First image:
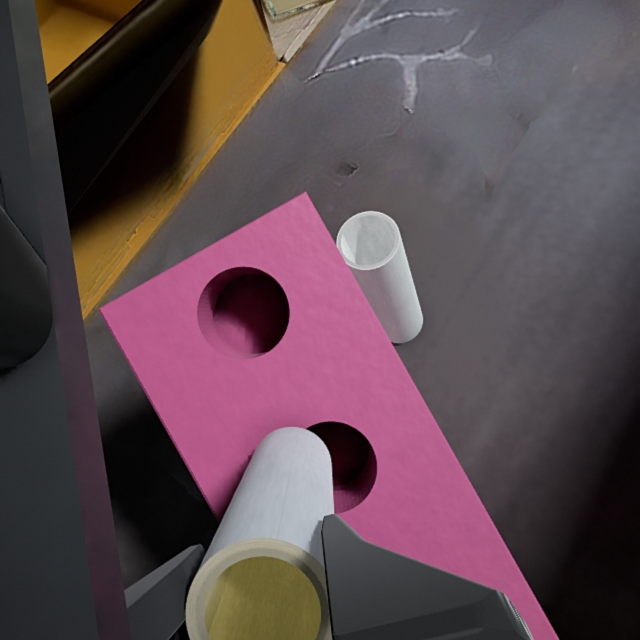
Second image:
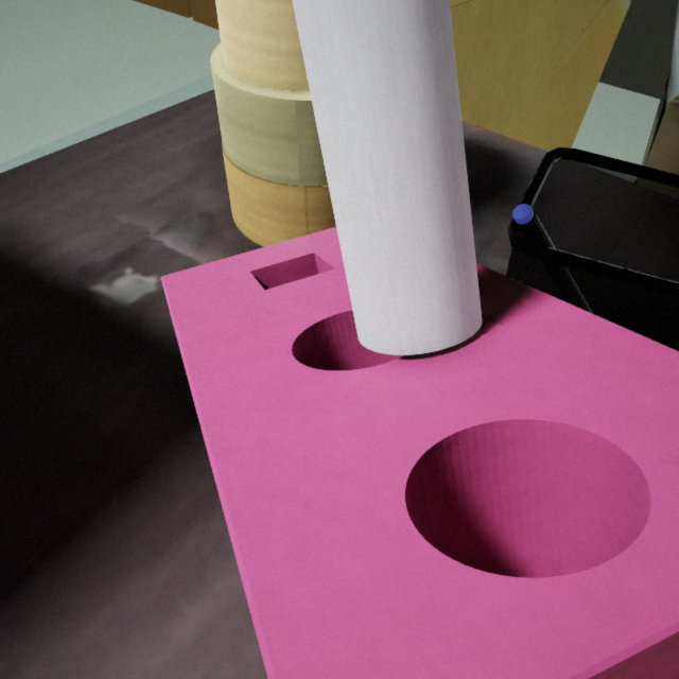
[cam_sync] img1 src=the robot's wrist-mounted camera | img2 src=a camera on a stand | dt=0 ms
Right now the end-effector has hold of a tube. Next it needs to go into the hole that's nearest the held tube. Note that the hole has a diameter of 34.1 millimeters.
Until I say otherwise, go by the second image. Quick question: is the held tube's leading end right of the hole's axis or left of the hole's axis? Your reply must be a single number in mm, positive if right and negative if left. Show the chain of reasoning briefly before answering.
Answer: Leading end at (418, 326), hole at (360, 335)
Gap along the axis ≈ 1.2 mm
Pushed straight in, it lands at (419, 330)
Its miss has a component of 58.8 px right
Scale that way ≈ 4.2 px/mm
Offset = 58.8 / 4.2 = 14.0 mm
Final answer: 14.0
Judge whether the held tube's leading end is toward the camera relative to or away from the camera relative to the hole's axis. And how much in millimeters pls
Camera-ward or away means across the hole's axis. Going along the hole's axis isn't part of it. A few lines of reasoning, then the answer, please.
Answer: The second image: leading end at (418, 326), hole at (360, 335)
The first image: leading end at (291, 466), hole at (330, 467)
Let g be the gap along the axis, d the offset away from the second image's camera, and s the offset to the right in the second image
s ≈ 14.0 mm
In the second image it looks -0.6 mm out along the axis: 0.91 g + 0.42 d - 0.02 s = -0.6
In the first image it looks -1.2 mm out along the axis: 0.23 g + 0.97 d + 0.11 s = -1.2
Solving: g = 1.1 mm, d = -3.1 mm
Final answer: Toward, 3.1 mm
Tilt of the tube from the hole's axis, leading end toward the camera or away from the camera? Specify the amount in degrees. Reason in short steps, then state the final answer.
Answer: If it were straight, the tube would be seen about 65° from end-on
It's seen about 66° from end-on
Its tail end leans 66 - 65 = 1° away from the camera, so its leading end points toward the camera
Final answer: Toward, 1 degree
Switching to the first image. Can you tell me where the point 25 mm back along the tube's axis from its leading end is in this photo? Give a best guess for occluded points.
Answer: (287, 485)
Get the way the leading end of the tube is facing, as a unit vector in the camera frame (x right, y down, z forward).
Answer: [0.00, -0.02, 1.00]
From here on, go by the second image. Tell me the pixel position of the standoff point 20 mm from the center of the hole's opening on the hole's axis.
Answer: (345, 257)
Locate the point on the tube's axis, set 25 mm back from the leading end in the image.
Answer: (403, 222)
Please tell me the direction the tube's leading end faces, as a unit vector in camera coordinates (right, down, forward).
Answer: [0.19, 0.90, 0.40]
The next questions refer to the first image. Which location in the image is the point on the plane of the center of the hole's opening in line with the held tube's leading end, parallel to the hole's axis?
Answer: (291, 465)
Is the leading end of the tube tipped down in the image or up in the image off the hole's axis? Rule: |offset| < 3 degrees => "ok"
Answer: ok
